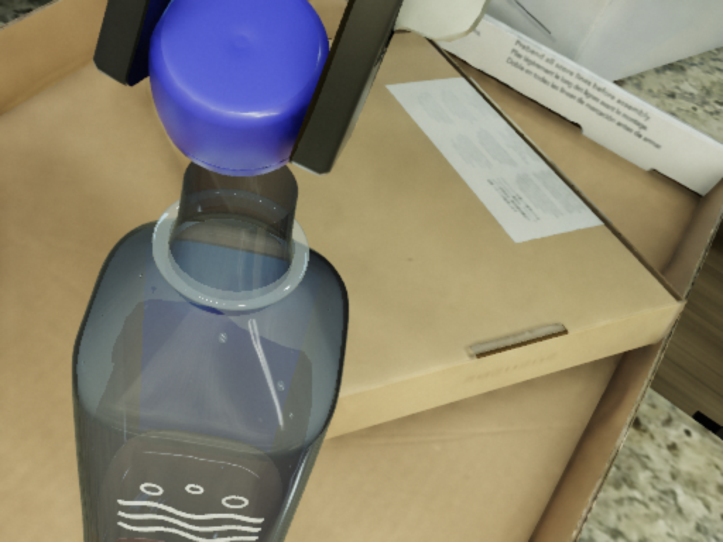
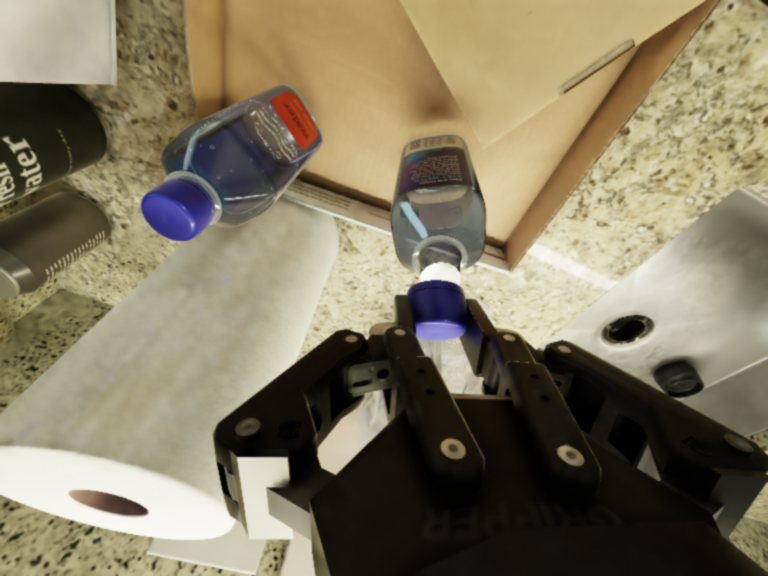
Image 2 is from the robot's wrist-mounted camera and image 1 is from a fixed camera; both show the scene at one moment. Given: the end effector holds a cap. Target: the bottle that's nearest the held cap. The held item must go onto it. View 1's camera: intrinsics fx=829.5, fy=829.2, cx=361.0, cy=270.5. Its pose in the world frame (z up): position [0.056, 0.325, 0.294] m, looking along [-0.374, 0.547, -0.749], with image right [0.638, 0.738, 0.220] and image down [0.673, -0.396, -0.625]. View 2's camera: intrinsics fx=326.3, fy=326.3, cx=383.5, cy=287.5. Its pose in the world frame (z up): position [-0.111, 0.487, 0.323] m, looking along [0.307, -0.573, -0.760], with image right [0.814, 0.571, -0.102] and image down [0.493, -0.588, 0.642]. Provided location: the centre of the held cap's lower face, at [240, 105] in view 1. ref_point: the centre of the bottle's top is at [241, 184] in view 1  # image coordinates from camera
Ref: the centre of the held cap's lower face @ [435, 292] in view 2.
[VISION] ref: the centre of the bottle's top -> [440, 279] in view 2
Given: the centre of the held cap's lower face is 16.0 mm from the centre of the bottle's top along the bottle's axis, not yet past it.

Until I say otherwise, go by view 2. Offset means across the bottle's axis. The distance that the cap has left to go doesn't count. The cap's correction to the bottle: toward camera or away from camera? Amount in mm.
Away from camera, 4.0 mm.

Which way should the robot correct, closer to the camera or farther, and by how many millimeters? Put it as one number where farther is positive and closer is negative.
+4.0 mm

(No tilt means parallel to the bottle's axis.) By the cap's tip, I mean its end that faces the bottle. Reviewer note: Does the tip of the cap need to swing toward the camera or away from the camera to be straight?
The tip needs to swing 23° away from the camera.

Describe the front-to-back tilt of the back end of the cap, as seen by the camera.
Leaning away from the camera

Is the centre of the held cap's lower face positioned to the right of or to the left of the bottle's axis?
left

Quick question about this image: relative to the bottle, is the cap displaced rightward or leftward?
It's displaced leftward.
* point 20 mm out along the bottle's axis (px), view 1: [254, 106]
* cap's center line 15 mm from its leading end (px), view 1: [241, 63]
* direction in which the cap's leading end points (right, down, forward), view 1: [-0.15, 0.28, 0.95]
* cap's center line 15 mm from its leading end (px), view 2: [435, 319]
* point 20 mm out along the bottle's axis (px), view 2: [441, 303]
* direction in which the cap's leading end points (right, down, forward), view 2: [0.05, -0.89, 0.44]
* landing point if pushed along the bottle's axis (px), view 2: [434, 273]
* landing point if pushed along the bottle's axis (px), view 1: [231, 167]
